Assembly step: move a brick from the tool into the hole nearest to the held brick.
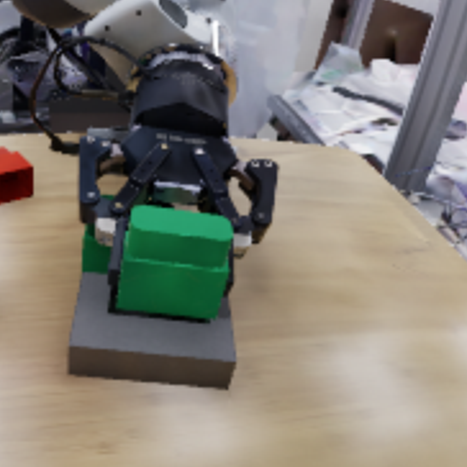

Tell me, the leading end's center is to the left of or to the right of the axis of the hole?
right
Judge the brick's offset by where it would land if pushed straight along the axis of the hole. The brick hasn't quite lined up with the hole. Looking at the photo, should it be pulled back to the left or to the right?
It should be pulled back to the left.
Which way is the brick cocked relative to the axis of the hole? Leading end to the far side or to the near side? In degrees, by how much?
0°
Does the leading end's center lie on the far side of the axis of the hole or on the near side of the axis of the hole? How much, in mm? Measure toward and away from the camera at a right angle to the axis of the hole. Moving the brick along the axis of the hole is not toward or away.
Can't tell exactly from this view: somewhere between 6.0 mm to the near side and 6.0 mm to the far side. A closer look or another angle would help.
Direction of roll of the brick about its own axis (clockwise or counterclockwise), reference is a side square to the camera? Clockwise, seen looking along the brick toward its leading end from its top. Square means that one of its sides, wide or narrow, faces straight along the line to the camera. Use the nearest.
counterclockwise
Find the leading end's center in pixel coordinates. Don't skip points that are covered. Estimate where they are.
[166, 298]
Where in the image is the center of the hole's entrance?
[159, 302]
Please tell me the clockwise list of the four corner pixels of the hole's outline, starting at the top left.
[111, 281], [207, 291], [210, 324], [107, 313]
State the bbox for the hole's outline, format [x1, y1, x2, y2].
[107, 281, 210, 324]
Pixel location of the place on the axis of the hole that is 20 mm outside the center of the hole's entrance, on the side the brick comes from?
[163, 277]
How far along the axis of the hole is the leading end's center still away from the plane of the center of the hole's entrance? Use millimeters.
3.2 mm
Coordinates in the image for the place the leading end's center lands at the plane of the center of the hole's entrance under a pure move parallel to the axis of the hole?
[166, 302]
